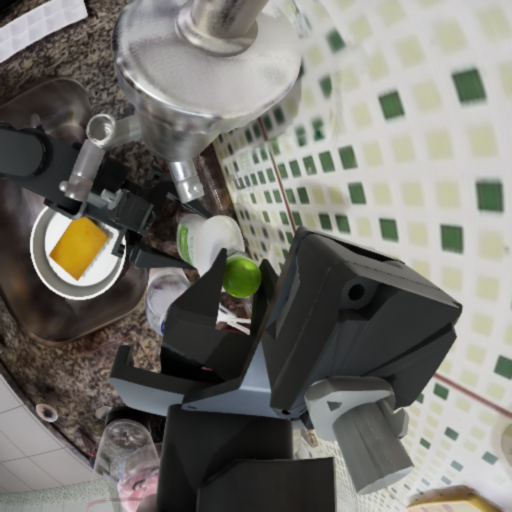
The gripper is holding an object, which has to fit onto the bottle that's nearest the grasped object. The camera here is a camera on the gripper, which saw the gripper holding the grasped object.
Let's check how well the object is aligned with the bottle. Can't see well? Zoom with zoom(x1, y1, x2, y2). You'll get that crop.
zoom(180, 220, 280, 320)
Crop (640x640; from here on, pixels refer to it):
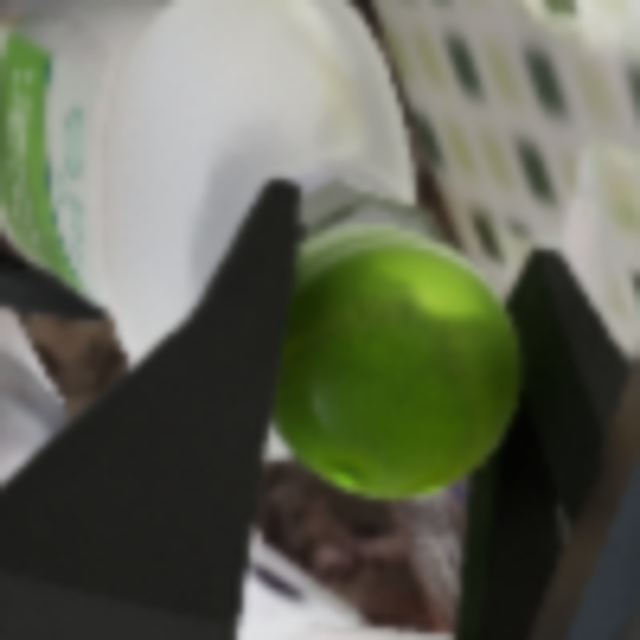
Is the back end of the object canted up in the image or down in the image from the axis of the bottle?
up
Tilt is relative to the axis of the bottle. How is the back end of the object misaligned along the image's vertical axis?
Tilted up
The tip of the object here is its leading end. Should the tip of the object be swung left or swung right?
It should be swung left.
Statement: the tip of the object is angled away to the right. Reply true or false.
true
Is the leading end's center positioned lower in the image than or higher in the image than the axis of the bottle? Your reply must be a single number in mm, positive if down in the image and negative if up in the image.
+4.2
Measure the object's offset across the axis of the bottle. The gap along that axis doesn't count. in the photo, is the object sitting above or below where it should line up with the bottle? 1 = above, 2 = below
2
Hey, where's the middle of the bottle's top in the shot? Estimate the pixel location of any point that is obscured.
(375, 281)
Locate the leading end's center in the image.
(366, 342)
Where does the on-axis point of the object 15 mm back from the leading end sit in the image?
(384, 362)
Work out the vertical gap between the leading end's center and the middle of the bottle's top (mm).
11.5
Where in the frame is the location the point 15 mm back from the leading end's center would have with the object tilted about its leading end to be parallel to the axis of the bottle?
(414, 375)
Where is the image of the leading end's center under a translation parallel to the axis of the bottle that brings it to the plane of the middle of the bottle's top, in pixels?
(335, 319)
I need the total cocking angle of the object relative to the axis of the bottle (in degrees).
14
